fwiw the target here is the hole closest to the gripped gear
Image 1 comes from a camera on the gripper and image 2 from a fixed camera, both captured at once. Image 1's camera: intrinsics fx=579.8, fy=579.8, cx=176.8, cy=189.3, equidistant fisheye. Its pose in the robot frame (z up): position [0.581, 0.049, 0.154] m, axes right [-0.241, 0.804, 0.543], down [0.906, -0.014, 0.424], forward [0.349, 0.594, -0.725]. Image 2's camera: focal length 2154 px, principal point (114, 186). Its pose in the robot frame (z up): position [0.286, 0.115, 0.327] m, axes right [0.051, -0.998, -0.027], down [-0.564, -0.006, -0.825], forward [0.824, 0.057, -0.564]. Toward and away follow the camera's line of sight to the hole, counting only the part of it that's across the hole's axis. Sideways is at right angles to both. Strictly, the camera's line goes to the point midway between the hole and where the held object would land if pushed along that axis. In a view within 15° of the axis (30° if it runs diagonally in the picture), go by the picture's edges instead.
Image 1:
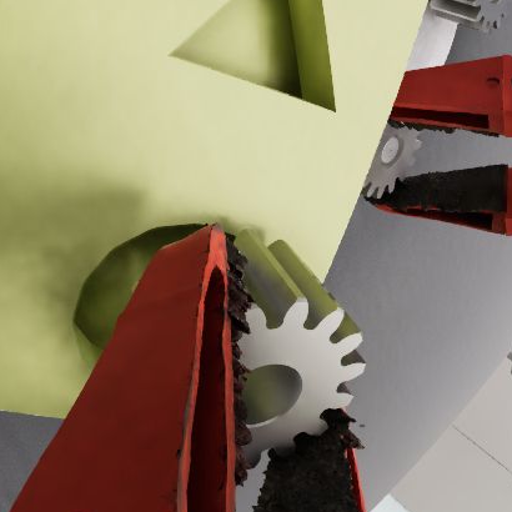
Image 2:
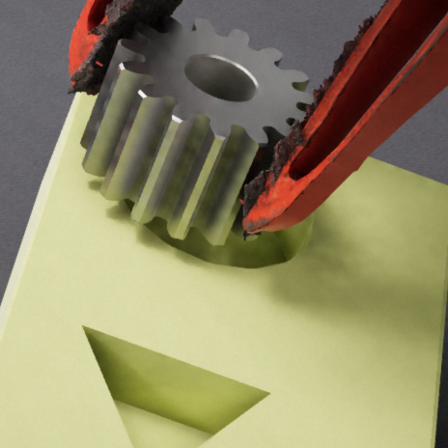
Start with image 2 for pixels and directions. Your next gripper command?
Tilt the gripped gear's tail end 4.9° towards the camera, pivoting on its leading end. Move the gripped gear 7.6 mm right and 4.4 mm away from the camera. Then slide it straight in.
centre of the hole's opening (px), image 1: (175, 318)
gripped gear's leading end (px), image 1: (219, 316)
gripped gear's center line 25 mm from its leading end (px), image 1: (261, 396)
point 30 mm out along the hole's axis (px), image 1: (222, 406)
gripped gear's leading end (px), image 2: (179, 178)
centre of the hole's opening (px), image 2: (214, 192)
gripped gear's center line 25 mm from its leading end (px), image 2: (220, 78)
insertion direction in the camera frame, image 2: [-0.30, 0.72, 0.62]
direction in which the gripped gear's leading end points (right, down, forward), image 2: [-0.31, 0.77, 0.55]
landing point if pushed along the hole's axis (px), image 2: (174, 188)
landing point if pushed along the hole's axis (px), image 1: (214, 309)
